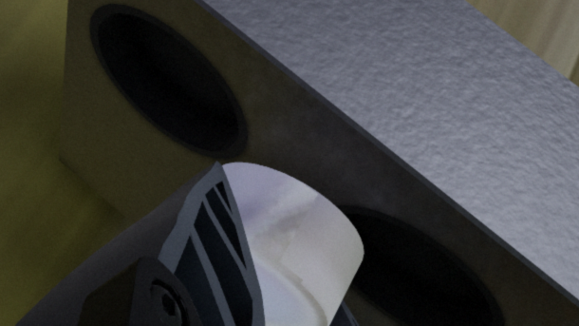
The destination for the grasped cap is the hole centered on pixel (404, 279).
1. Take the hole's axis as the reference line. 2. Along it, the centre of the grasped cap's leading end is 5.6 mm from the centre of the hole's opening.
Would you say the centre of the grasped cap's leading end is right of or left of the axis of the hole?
Left
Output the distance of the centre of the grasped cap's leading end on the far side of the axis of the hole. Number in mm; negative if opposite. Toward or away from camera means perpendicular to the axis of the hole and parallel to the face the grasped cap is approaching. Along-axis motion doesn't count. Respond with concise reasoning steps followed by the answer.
Leading end at (286, 216), hole at (404, 279)
Gap along the axis ≈ 5.6 mm
Pushed straight in, it lands at (306, 191)
Its miss has a component of 13.1 px towards the camera
Scale that way ≈ 2.63 px/mm
Offset = 13.1 / 2.63 = 5.0 mm
=> -5.0
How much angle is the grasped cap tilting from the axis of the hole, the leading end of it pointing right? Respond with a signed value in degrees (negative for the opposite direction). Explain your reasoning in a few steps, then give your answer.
Leading end at (286, 216)
10 mm back along its center line: (257, 266)
If it were straight, that would be at (250, 262)
The difference has a component of 8.2 px right
At about 6.47 px/mm, that's 8.2 / 6.47 = 1.3 mm
Its back end leans asin(1.3 / 10) = 7° that way, so its leading end points left
=> -7
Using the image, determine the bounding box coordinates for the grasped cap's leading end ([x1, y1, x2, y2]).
[212, 159, 365, 268]
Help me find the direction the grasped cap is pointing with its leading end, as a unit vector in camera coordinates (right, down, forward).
[0.49, -0.72, 0.49]
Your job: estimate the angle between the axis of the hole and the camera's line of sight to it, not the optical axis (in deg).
65
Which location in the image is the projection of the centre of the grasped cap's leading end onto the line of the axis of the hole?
(386, 306)
